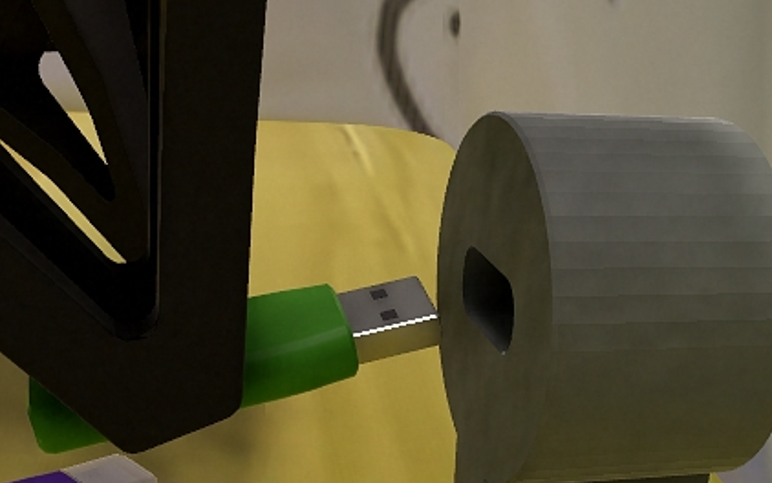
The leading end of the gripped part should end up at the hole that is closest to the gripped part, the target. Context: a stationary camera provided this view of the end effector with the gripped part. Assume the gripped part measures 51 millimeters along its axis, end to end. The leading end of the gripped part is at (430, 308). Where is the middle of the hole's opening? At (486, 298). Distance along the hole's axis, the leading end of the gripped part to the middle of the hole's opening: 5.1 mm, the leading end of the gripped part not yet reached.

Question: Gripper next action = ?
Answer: Swing the gripped part's tail end 12° toward the top of the picture and 6° nearer to the camera, pivoting on its leading end. Shift the gripped part 0.12 cm toward the top of the picture and 0.83 cm nearer to the camera. Then push it straight in.
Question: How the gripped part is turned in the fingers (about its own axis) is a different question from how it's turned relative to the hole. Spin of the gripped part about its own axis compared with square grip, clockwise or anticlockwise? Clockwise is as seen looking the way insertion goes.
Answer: Clockwise
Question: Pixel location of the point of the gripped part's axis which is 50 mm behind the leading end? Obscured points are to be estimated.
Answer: (37, 402)
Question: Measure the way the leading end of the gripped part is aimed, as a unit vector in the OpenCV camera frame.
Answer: [0.95, -0.21, 0.25]
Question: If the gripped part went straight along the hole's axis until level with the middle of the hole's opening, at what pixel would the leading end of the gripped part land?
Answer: (467, 307)
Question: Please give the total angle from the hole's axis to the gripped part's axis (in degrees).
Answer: 13°
